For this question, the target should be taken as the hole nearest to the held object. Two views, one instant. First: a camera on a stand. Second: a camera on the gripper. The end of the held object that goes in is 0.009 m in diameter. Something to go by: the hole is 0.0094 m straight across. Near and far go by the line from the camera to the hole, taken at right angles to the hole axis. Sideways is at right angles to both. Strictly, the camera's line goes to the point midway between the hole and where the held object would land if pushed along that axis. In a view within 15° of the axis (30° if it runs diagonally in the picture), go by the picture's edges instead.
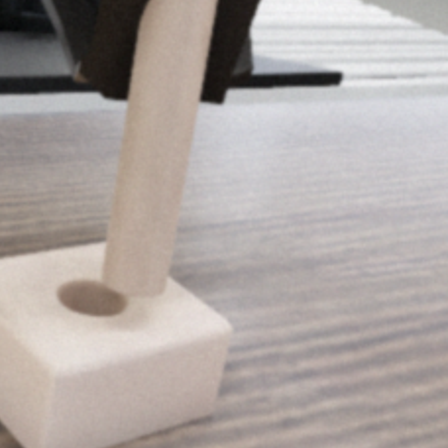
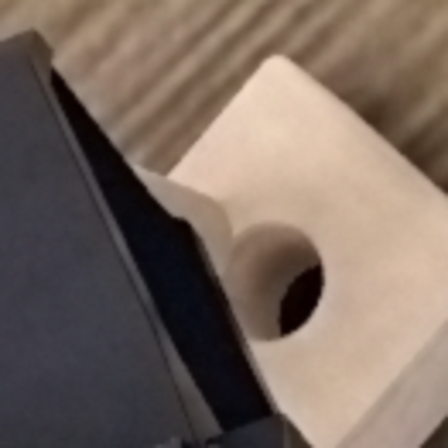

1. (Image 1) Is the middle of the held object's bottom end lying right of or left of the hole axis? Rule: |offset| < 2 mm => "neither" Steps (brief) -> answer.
Leading end at [133, 283], hole at [92, 295]
Gap along the axis ≈ 4.6 mm
Pushed straight in, it lands at [127, 313]
Its miss has a component of 37.5 px right
Scale that way ≈ 7.21 px/mm
Offset = 37.5 / 7.21 = 5.2 mm
Answer: Right
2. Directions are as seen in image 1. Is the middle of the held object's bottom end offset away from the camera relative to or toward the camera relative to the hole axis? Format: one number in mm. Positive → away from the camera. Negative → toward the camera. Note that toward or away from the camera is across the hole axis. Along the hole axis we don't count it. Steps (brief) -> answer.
Image 1: leading end at [133, 283], hole at [92, 295]
Image 2: leading end at [184, 244], hole at [266, 281]
Let g be the gap along the axis, d the offset away from image 1's camera, and s the offset to the right in image 1
s ≈ 5.2 mm
In image 1 it looks 2.5 mm out along the axis: 0.88 g + 0.48 d - 0.01 s = 2.5
In image 2 it looks 0.6 mm across the axis (down is positive): 0.8 d + 0.6 s = 0.6
Solving: g = 4.6 mm, d = -3.2 mm
Answer: -3.2
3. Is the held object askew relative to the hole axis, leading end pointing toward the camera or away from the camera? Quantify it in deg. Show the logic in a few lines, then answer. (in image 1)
Leading end at [133, 283]
30 mm back along its center line: [171, 65]
If it were straight, that would be at [172, 70]
The difference has a component of 5.4 px away from the camera
At about 2.23 px/mm, that's 5.4 / 2.23 = 2.4 mm
Its tail end leans asin(2.4 / 30) = 5° that way, so its leading end points toward the camera
Answer: Toward, 5°
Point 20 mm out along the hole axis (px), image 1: [114, 164]
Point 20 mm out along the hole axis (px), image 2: [168, 227]
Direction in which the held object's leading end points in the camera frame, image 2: [0.31, 0.25, 0.92]
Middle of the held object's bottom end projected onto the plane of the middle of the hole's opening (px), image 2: [206, 255]
